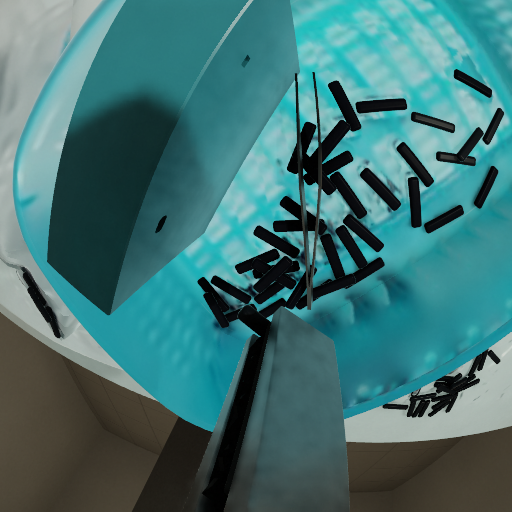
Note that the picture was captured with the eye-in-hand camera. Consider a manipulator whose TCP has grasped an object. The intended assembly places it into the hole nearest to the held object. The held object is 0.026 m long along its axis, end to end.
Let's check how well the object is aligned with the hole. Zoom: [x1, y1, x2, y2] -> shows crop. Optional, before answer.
[70, 160, 300, 390]
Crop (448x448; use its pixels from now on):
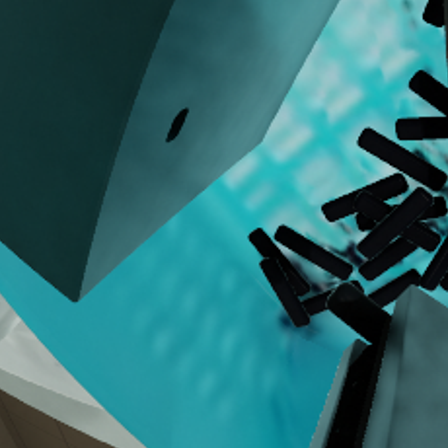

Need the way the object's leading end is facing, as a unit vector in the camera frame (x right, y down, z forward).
[-0.77, -0.63, 0.04]

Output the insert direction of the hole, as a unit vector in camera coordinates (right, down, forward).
[-0.84, -0.54, -0.05]

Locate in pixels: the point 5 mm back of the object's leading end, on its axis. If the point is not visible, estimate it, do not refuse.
(359, 312)

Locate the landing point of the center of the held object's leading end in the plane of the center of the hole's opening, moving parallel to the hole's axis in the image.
(148, 170)

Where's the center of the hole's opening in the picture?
(177, 125)

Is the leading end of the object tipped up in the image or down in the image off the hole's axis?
Up

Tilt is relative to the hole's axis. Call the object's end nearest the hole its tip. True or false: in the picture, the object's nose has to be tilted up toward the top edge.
False

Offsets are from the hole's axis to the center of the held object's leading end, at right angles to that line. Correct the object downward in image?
No

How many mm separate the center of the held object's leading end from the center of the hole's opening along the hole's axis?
32.9 mm
